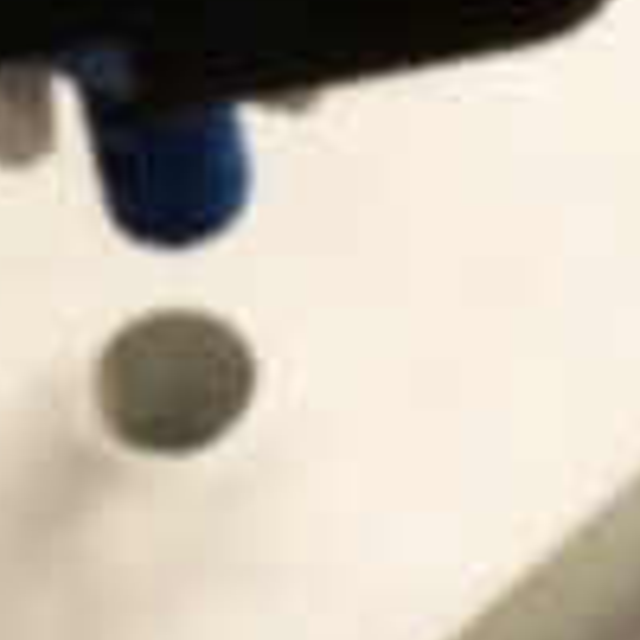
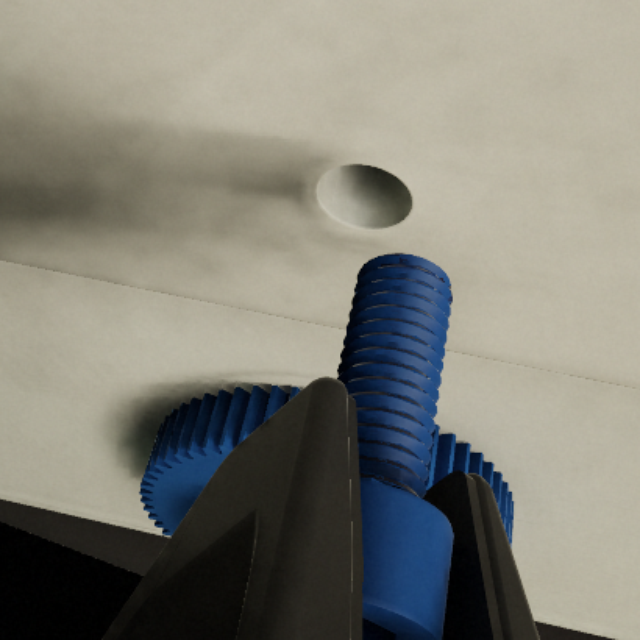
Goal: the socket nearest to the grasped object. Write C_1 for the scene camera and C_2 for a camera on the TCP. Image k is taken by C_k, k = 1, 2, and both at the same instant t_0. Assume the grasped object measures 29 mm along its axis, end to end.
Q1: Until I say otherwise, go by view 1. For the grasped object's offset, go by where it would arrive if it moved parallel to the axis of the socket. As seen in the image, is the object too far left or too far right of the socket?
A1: Too far right
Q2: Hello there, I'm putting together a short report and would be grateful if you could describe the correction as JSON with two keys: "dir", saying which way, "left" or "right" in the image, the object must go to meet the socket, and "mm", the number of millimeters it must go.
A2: {"dir": "left", "mm": 3.0}
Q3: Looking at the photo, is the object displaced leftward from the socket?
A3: No
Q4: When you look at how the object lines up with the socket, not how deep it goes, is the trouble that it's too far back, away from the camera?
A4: Yes
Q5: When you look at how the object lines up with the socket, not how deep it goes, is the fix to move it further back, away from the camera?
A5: No
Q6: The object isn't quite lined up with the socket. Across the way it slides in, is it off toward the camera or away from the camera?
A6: away
